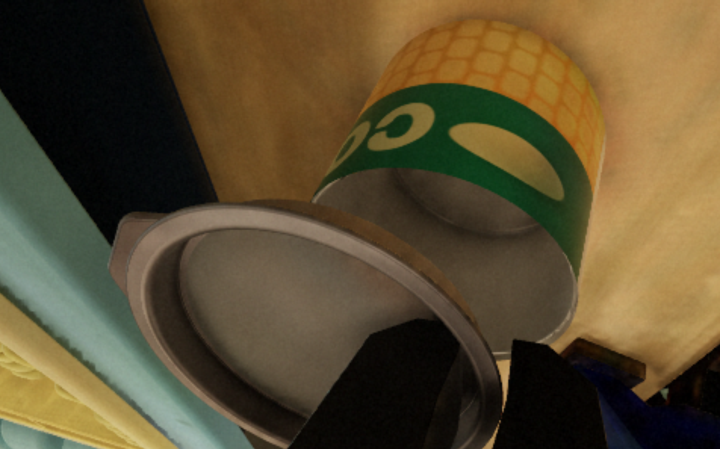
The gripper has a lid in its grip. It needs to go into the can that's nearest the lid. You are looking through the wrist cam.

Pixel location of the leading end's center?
(334, 340)

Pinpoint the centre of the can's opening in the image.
(437, 279)

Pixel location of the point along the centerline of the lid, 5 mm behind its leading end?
(324, 360)

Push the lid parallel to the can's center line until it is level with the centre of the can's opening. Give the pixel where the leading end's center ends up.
(387, 222)

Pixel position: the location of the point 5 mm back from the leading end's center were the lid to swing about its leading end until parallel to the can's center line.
(324, 363)

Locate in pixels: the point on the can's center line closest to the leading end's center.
(397, 391)

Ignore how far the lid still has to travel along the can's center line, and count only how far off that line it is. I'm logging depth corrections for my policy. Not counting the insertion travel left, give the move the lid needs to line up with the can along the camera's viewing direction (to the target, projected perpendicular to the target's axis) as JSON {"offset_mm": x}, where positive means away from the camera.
{"offset_mm": 11.8}

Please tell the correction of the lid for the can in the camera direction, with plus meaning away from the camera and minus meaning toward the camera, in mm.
+11.8 mm

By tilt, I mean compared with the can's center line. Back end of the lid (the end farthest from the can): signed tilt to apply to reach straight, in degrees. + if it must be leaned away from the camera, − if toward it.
10°

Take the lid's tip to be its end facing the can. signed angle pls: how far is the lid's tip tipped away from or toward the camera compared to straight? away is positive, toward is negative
+10°

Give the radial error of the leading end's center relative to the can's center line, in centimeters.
1.89 cm
